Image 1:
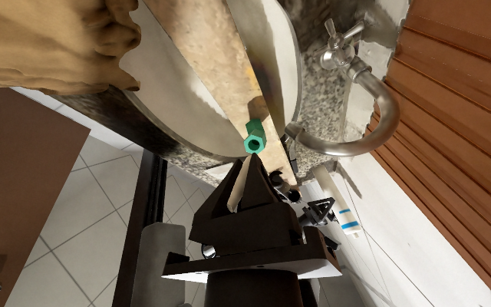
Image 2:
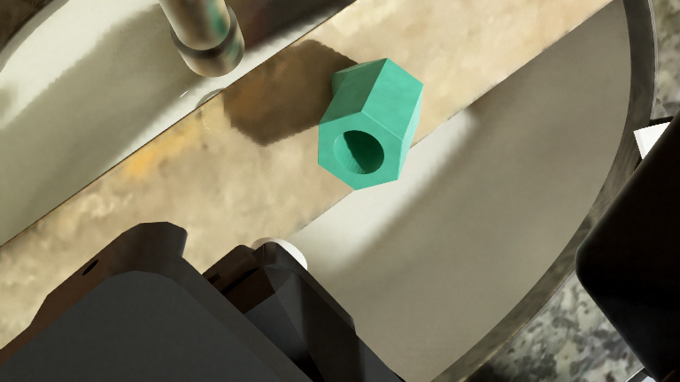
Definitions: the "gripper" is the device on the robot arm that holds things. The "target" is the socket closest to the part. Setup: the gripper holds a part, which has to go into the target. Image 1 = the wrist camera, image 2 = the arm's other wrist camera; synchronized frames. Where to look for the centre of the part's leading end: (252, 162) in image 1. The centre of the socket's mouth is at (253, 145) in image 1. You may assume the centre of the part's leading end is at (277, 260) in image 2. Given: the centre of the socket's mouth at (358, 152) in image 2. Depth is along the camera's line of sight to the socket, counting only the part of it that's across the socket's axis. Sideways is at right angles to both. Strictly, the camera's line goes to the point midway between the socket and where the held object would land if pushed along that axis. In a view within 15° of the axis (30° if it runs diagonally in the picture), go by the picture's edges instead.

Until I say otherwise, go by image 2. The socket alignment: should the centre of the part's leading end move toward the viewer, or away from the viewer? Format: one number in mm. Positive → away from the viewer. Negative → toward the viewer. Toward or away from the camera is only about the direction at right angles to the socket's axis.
+7.0
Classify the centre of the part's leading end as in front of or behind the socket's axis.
in front
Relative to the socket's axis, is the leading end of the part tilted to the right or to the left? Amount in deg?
0 degrees
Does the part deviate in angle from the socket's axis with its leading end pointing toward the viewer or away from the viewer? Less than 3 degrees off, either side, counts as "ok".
ok
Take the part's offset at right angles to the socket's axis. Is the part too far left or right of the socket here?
left
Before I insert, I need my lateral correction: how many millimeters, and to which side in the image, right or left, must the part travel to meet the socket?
8.0 mm, right
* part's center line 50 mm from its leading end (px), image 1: (241, 184)
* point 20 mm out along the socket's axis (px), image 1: (251, 149)
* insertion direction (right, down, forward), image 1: [0.22, -0.36, 0.91]
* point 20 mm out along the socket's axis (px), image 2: (343, 185)
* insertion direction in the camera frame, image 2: [0.27, -0.59, 0.76]
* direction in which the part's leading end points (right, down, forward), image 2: [0.28, -0.60, 0.75]
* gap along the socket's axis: 69.1 mm
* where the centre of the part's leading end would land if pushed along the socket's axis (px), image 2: (345, 128)
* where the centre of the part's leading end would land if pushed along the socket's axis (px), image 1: (260, 143)
